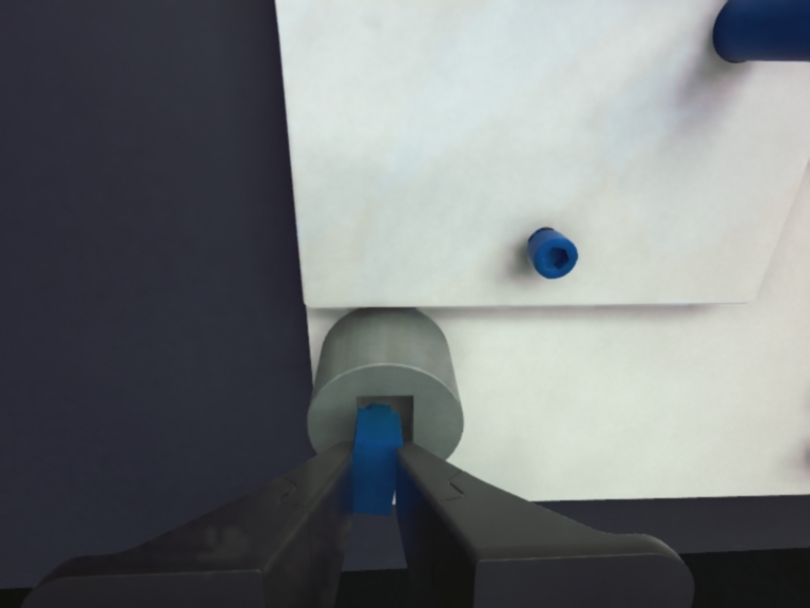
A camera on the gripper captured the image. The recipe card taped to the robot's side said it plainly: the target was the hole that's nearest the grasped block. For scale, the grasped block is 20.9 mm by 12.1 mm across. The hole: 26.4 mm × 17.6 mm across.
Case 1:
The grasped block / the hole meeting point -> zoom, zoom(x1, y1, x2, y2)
zoom(270, 350, 490, 570)
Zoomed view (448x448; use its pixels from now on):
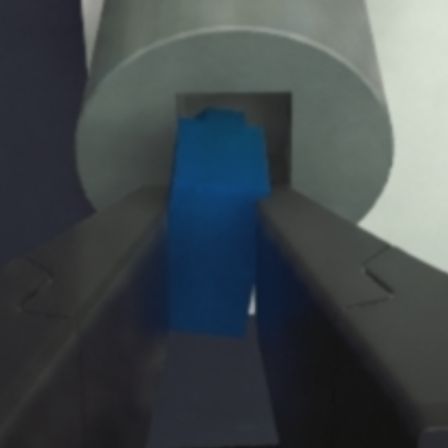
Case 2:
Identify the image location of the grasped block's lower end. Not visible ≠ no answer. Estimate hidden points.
(210, 159)
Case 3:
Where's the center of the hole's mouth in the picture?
(235, 159)
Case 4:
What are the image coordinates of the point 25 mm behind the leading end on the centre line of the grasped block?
(210, 255)
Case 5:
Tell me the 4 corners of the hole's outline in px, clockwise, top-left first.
(175, 93), (293, 91), (290, 220), (182, 223)
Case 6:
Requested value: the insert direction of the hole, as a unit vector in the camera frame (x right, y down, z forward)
[-0.04, -0.47, 0.88]
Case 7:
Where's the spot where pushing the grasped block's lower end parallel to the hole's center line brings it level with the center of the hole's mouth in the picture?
(211, 147)
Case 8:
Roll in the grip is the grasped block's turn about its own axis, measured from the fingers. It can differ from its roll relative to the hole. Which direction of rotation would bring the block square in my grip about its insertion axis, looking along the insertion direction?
Counterclockwise
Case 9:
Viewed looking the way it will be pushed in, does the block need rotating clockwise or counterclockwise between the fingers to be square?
counterclockwise
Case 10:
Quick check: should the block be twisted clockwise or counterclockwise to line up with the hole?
counterclockwise
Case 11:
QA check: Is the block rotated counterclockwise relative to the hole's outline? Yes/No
No
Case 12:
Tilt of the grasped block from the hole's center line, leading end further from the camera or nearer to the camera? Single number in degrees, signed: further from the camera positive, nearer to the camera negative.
+15
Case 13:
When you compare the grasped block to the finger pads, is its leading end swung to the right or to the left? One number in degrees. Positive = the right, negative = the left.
0
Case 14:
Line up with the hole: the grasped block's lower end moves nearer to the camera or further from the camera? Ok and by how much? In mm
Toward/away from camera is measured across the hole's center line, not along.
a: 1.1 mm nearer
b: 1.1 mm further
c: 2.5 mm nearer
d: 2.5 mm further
d
